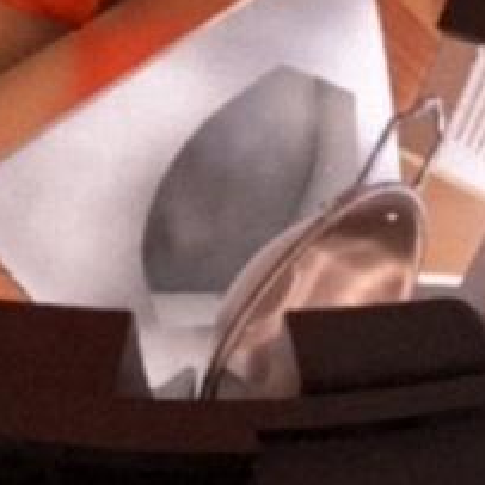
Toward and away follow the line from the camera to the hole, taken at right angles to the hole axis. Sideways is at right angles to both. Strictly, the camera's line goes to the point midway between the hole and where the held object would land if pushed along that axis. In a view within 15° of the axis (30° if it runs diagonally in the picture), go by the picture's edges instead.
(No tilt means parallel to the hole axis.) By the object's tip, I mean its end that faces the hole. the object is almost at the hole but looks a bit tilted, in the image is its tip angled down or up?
its tip is angled down.
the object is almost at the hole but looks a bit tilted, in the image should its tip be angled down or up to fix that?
its tip should be angled up.
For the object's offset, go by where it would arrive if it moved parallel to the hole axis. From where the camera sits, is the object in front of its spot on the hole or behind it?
behind
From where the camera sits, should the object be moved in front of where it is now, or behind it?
in front
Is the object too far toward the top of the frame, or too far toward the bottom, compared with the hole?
Too far toward the bottom
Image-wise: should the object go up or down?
Up
